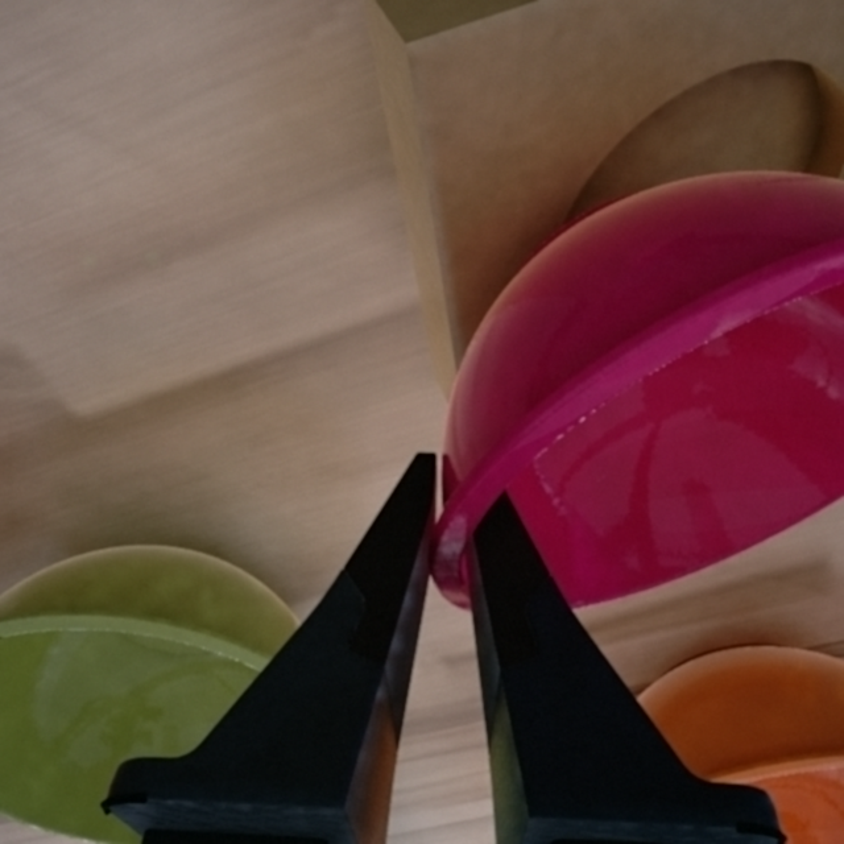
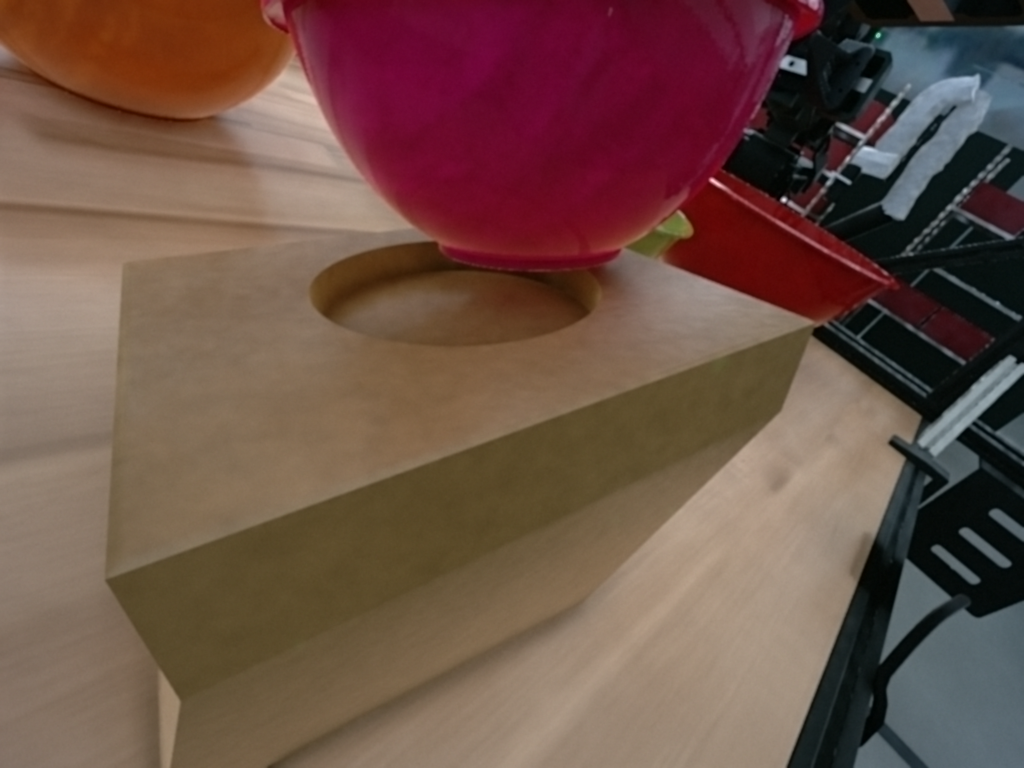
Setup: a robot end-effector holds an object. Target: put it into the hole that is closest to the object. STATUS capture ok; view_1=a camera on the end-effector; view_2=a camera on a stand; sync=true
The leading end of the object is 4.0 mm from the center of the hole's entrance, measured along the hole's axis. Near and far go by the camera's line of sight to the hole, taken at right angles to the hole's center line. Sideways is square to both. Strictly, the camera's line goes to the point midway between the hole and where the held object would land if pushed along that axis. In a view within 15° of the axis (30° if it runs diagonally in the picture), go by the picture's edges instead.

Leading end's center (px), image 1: [606, 283]
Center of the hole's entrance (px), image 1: [699, 220]
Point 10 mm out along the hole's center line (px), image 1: [725, 248]
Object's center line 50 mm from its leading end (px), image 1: [725, 470]
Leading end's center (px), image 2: [530, 247]
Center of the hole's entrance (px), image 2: [459, 280]
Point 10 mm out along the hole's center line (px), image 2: [458, 241]
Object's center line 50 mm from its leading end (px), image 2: [537, 29]
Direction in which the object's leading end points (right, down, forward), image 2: [-0.02, 0.89, 0.46]
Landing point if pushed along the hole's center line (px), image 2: [529, 261]
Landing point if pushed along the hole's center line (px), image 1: [597, 272]
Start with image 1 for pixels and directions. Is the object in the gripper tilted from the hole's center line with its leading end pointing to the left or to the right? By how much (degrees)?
Right, 3°
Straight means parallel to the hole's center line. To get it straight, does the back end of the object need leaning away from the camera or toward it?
Toward the camera
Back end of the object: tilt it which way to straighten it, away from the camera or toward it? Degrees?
Toward the camera, 3°
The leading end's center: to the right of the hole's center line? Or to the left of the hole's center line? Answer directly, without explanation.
Left
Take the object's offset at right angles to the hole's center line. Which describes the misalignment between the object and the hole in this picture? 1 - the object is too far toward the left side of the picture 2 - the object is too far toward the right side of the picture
1
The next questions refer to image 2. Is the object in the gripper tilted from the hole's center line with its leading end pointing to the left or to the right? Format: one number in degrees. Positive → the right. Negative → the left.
1
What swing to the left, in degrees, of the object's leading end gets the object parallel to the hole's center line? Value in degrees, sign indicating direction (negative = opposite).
1
